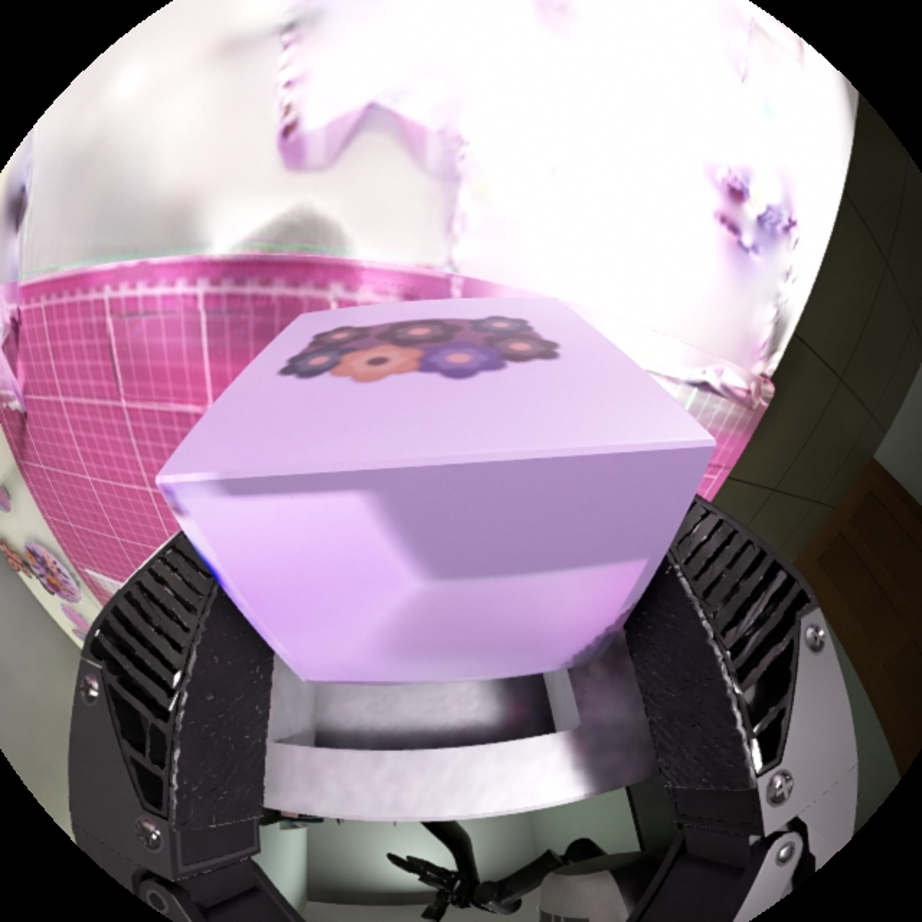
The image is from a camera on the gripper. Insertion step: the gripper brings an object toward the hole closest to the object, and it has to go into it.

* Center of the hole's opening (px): x=414, y=622
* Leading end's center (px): x=443, y=569
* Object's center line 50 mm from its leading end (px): x=428, y=399
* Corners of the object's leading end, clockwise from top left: x=338, y=495, x=539, y=482, x=598, y=663, x=304, y=683
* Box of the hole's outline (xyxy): [269, 517, 582, 742]
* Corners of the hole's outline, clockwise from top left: x=309, y=536, x=523, y=517, x=582, y=727, x=269, y=742
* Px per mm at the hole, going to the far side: 3.2
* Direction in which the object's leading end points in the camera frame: [0.02, 0.79, 0.61]
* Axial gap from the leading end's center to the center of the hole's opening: 8 mm
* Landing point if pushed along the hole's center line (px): x=445, y=586
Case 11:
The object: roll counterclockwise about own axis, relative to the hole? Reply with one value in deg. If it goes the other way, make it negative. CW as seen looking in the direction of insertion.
-1
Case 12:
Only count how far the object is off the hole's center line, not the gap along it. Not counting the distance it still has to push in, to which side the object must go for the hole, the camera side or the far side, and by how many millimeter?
To the camera side, 10 mm.
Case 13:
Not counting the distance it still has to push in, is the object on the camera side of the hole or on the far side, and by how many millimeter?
On the far side, 10 mm.
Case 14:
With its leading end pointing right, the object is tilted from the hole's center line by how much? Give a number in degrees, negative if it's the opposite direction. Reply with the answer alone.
-1
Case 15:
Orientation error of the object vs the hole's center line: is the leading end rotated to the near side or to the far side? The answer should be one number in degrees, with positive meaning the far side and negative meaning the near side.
2
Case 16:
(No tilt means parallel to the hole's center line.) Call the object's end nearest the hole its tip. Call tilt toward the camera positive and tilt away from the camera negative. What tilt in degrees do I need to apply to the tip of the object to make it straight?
+2°
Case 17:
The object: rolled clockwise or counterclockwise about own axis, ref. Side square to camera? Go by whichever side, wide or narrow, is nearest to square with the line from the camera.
Clockwise
